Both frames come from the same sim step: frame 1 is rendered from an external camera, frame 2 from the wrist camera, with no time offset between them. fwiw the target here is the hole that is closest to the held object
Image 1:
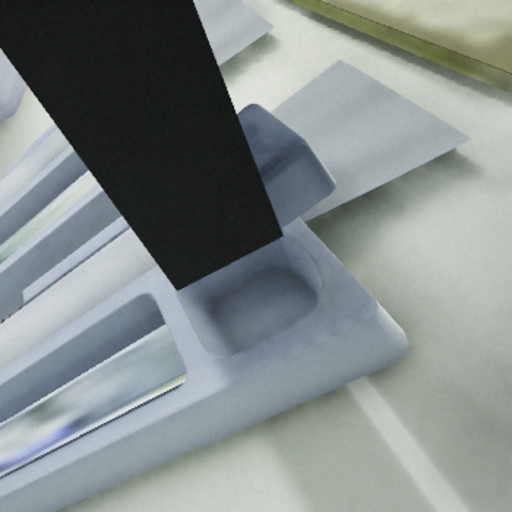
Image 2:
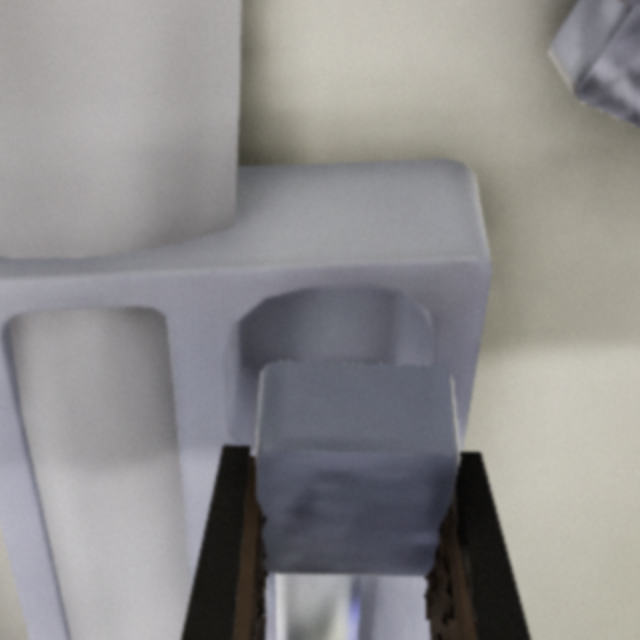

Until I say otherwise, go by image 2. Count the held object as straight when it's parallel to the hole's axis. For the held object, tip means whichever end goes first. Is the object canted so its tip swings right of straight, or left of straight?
Right
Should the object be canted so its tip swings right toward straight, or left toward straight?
Left
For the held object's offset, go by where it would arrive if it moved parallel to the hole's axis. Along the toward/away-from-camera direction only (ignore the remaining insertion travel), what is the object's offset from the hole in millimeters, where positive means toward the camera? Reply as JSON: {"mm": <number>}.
{"mm": 16.7}
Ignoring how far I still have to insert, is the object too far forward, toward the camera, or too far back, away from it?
It's too far forward.
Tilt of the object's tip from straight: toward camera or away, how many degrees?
Toward, 5°
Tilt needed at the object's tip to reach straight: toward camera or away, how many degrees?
Away, 5°
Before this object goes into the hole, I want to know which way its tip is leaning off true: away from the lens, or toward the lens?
Toward the lens
